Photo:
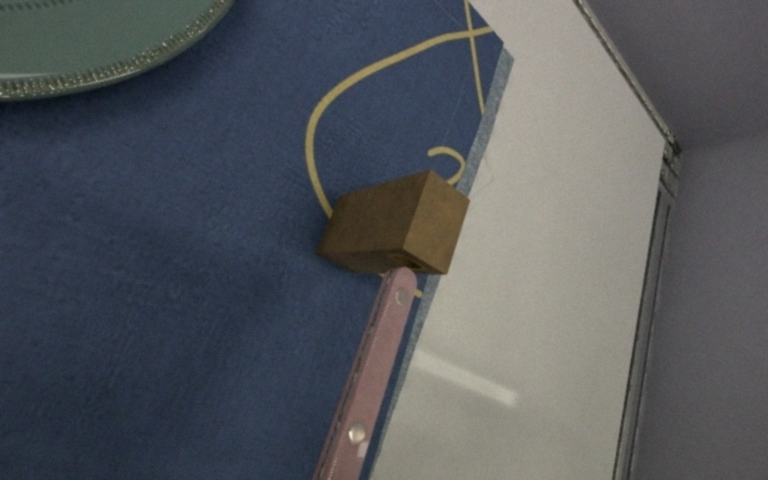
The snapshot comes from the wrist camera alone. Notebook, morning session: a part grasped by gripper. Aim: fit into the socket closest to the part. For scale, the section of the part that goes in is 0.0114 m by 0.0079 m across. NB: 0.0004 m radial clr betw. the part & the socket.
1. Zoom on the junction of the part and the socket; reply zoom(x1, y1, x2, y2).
zoom(330, 220, 470, 360)
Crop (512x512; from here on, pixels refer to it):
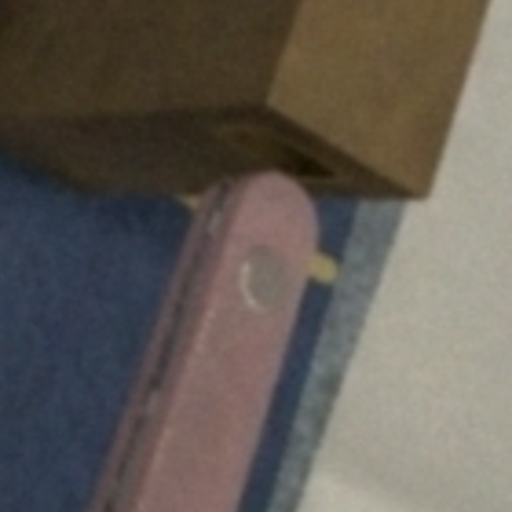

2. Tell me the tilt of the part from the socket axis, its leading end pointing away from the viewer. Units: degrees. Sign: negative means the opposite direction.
+11

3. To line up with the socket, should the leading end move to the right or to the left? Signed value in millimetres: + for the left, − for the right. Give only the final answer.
+0.2

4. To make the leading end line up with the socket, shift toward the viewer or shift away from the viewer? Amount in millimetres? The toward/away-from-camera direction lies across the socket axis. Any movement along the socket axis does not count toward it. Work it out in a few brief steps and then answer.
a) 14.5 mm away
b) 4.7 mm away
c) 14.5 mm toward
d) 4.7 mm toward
Leading end at [271, 183], socket at [279, 154]
Gap along the axis ≈ 4.6 mm
Pushed straight in, it lands at [285, 143]
Its miss has a component of 12.3 px toward the viewer
Scale that way ≈ 2.59 px/mm
Offset = 12.3 / 2.59 = 4.7 mm
=> b

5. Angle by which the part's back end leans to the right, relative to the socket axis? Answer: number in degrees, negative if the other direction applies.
+1
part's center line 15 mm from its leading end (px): [228, 313]
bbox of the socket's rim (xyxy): [213, 129, 345, 177]
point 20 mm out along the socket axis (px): [218, 330]
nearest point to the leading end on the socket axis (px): [265, 193]
